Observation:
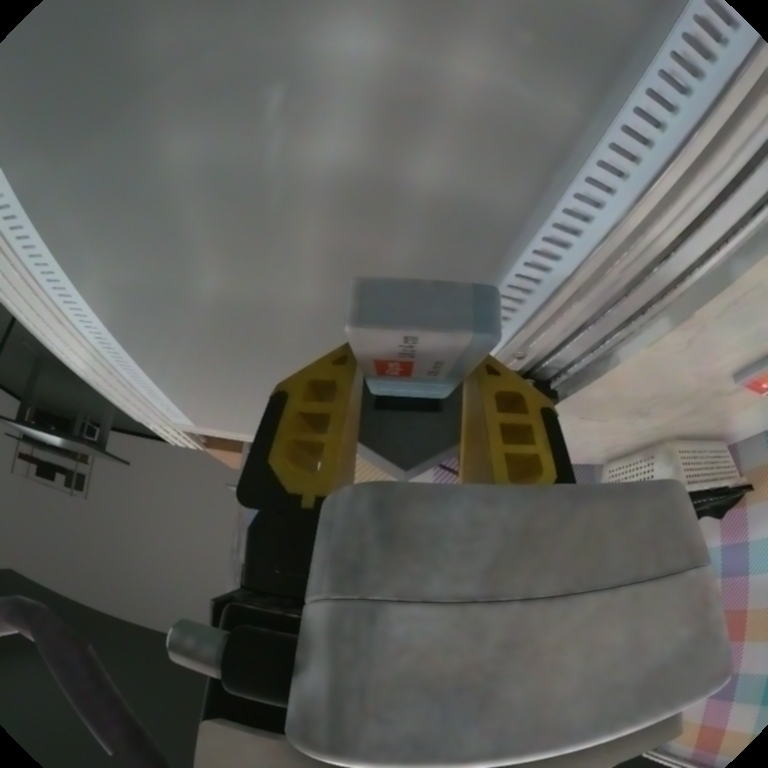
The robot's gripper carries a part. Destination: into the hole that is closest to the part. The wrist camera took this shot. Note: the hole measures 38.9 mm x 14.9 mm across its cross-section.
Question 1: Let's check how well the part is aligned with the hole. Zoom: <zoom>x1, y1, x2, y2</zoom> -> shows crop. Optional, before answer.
<zoom>230, 60, 590, 420</zoom>
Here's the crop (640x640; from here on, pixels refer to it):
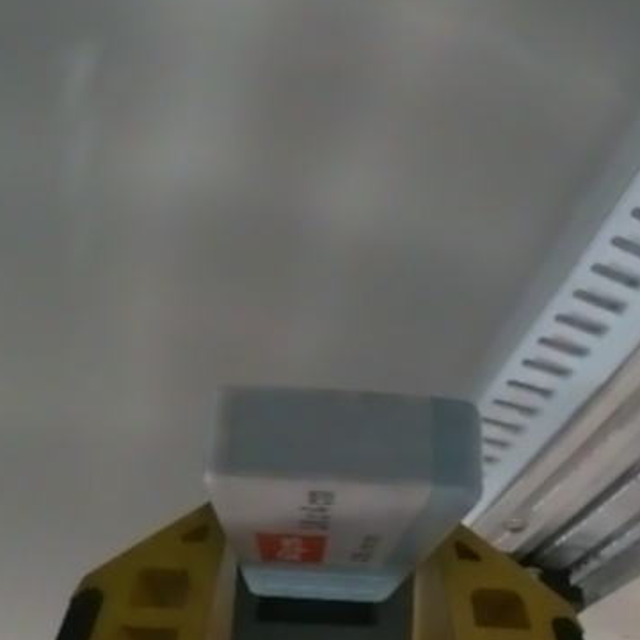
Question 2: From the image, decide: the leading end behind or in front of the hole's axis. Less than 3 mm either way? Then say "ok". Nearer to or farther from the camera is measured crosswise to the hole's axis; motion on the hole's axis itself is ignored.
ok
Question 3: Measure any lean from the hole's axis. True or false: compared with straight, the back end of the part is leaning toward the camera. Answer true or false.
true
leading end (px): (319, 574)
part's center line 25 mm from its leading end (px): (323, 555)
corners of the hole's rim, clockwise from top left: (256, 577), (378, 582), (379, 626), (253, 621)
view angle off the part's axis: 11°
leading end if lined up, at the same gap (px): (320, 575)
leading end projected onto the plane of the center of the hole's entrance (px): (316, 600)
